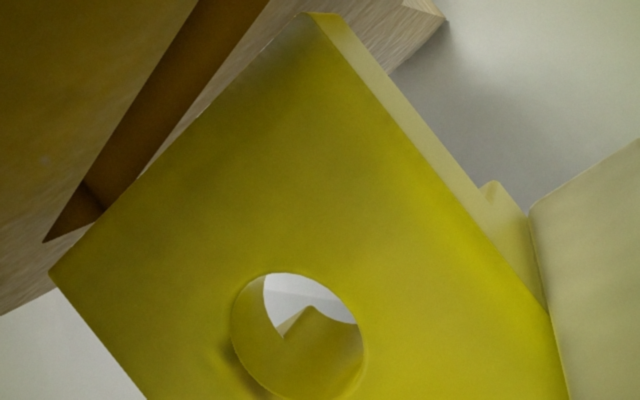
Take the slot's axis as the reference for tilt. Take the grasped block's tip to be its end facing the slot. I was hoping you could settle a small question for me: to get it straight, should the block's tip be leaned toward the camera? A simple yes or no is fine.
No
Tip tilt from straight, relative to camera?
4° toward the camera.
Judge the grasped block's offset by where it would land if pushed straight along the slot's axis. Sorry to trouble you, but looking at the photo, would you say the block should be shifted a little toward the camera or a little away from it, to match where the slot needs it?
away
